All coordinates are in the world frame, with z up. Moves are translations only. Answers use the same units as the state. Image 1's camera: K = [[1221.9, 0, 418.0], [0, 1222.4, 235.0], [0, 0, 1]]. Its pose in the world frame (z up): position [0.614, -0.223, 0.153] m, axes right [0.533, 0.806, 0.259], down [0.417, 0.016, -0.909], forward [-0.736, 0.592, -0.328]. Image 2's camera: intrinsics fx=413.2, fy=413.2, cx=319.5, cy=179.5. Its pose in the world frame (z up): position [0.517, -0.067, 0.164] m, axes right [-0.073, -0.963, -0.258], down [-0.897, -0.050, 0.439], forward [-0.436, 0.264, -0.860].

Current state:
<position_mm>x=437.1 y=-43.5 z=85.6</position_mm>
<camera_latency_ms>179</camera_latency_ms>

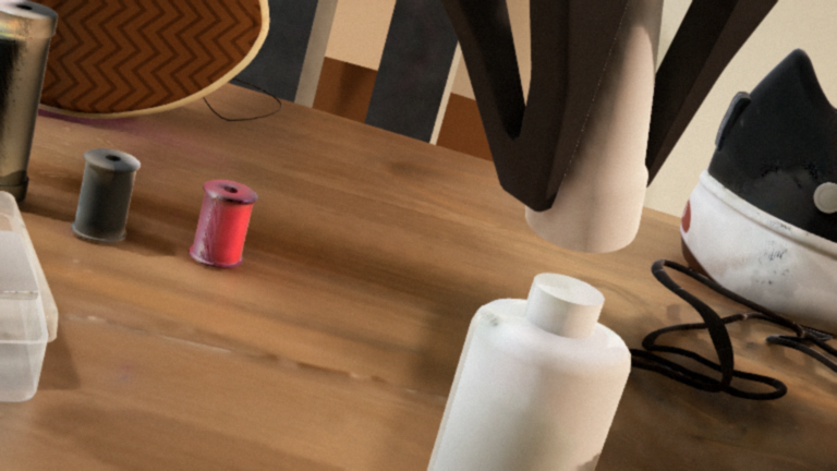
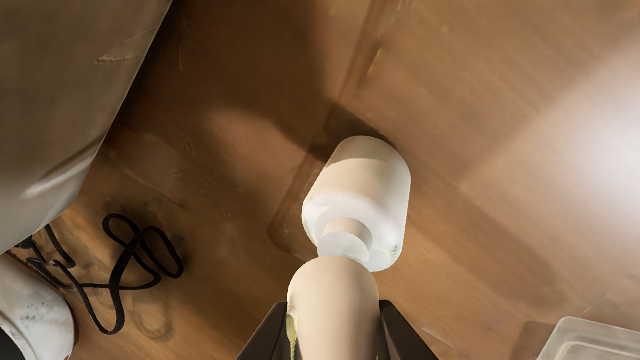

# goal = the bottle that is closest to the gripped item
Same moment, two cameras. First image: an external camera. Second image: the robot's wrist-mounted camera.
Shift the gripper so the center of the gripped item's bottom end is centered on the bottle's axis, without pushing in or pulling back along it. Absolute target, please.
x=439.8 y=-43.2 z=85.6
